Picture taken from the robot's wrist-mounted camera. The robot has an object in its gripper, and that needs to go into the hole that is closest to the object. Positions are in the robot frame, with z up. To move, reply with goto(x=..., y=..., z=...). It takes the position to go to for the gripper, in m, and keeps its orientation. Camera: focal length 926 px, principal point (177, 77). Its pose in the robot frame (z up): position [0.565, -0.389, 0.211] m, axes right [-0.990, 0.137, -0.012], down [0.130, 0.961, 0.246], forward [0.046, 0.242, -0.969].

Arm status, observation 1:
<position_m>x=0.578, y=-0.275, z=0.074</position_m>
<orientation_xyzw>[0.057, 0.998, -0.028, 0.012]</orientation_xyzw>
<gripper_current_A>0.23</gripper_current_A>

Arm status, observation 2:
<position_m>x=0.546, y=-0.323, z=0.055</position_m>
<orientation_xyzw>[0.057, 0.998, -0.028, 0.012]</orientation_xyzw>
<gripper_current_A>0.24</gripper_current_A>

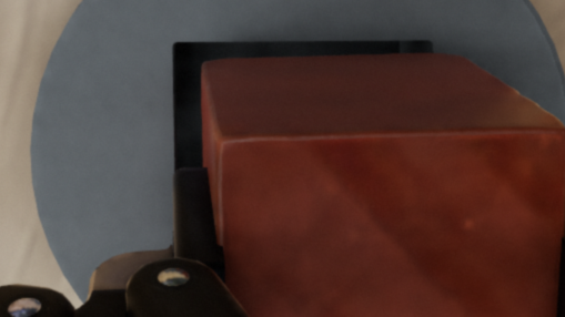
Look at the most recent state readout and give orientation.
[0.057, 0.998, -0.028, 0.012]

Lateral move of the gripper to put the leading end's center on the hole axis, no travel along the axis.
goto(x=0.551, y=-0.325, z=0.055)
